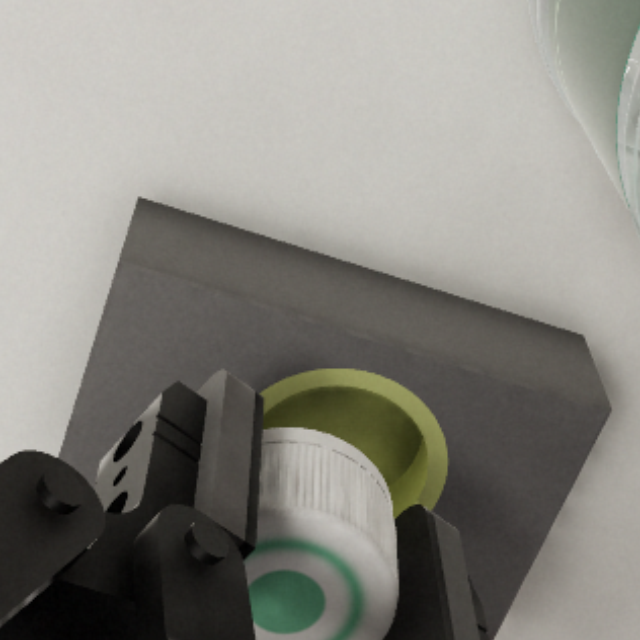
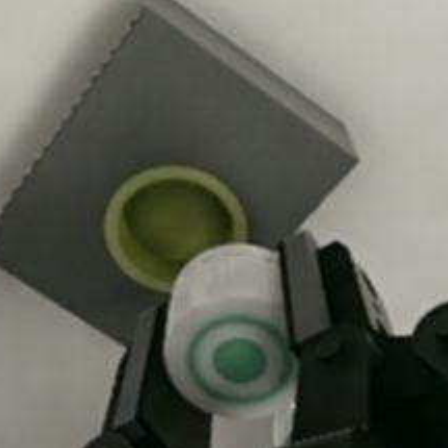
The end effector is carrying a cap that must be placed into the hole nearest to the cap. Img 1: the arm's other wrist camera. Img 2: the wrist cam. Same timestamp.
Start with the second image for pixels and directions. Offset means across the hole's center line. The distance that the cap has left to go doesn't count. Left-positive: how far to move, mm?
16.9 mm

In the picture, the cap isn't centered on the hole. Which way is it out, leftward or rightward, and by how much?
Rightward, 16.9 mm

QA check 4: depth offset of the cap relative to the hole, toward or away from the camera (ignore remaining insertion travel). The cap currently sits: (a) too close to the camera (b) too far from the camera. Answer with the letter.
a
